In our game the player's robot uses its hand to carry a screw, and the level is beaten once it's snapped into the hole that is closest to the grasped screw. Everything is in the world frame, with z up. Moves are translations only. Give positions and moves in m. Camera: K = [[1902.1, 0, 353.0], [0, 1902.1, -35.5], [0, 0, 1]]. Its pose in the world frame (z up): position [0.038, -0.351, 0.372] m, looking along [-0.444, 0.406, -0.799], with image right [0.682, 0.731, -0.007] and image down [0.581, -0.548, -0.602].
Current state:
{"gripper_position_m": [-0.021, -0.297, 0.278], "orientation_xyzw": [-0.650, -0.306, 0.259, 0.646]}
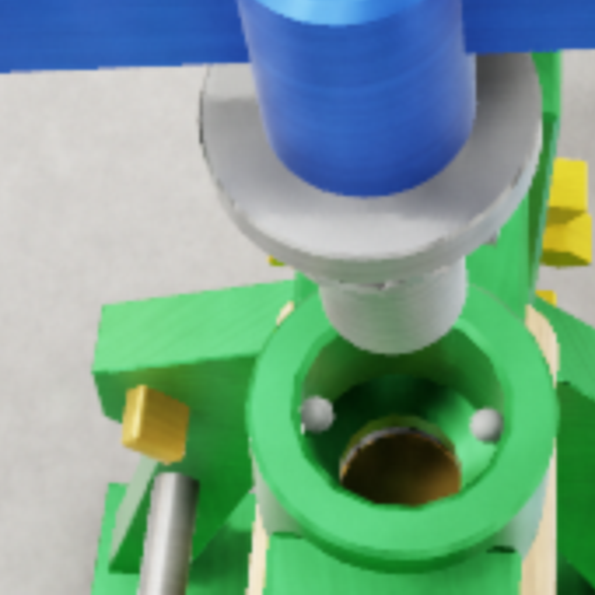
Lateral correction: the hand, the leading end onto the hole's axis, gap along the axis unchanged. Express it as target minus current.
[-0.002, 0.003, 0.000]
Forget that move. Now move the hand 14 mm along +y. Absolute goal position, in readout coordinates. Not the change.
[-0.021, -0.283, 0.278]
